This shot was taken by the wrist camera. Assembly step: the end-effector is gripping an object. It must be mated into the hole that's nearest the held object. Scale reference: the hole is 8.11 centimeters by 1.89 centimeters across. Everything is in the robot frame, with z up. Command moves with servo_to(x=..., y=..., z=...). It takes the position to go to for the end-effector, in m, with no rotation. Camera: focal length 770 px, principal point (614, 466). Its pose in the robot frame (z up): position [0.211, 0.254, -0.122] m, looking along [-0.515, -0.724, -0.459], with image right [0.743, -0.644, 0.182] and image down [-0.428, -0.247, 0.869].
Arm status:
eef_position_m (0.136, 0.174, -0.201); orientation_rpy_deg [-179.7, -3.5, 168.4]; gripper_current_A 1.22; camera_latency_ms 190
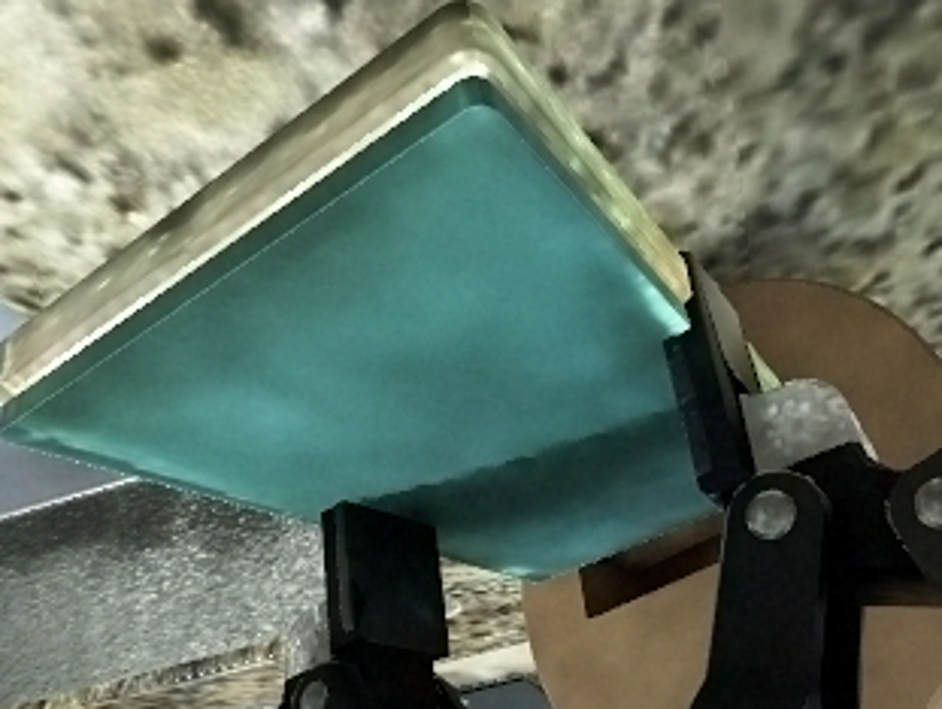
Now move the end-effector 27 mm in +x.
servo_to(x=0.163, y=0.174, z=-0.201)
